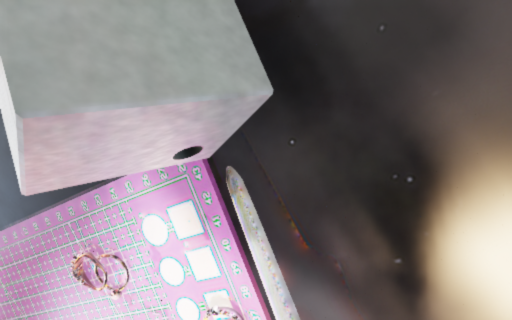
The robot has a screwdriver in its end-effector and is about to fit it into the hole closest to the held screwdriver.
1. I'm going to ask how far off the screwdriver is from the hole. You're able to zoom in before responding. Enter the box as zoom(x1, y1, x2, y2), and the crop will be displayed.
zoom(100, 60, 340, 300)
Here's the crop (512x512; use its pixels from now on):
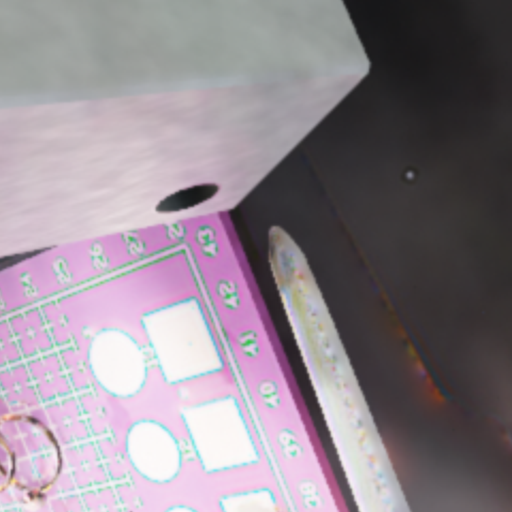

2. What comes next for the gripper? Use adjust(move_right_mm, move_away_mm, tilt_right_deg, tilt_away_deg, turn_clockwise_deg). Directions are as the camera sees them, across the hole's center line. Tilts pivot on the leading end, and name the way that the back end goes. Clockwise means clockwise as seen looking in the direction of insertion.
adjust(-7.9, 0.9, 1, 11, 0)

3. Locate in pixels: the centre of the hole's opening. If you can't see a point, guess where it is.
[187, 198]

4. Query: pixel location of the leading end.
[274, 227]

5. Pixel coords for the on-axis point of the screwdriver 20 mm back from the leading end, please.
[338, 399]

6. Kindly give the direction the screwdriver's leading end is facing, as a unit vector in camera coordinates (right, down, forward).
[-0.35, -0.85, 0.39]

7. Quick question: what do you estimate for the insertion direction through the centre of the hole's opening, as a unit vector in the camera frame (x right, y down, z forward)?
[-0.37, -0.91, 0.21]

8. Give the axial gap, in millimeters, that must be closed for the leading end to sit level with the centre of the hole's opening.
6.7 mm

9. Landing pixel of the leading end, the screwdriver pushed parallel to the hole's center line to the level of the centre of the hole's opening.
[253, 172]

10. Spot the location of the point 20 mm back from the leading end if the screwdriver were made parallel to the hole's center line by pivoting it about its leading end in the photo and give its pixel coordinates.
[341, 401]
